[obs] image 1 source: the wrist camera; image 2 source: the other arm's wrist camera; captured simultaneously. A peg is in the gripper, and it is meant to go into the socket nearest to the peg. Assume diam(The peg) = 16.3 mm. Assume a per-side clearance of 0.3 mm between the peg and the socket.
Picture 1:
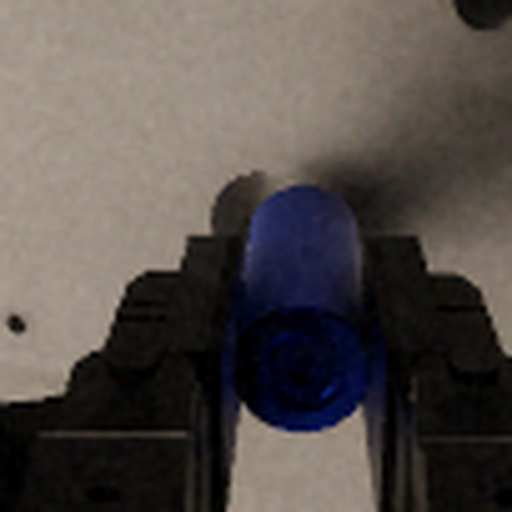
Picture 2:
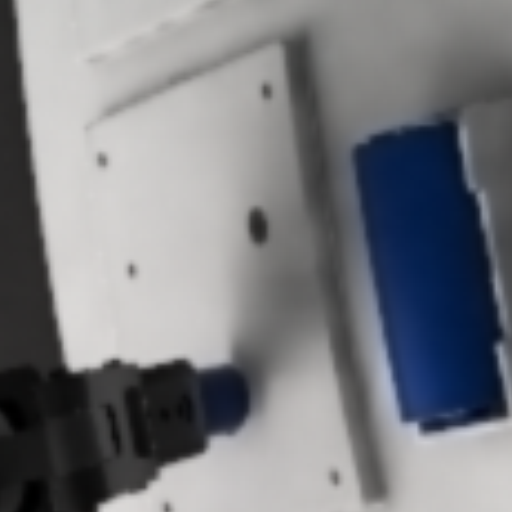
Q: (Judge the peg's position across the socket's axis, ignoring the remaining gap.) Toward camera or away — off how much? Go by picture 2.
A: 7.2 mm toward the camera.
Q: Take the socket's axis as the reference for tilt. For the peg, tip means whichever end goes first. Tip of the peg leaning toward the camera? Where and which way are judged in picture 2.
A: No
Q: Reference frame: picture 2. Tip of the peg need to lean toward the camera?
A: Yes
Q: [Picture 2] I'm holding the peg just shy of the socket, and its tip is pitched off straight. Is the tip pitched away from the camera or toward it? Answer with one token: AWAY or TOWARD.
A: AWAY
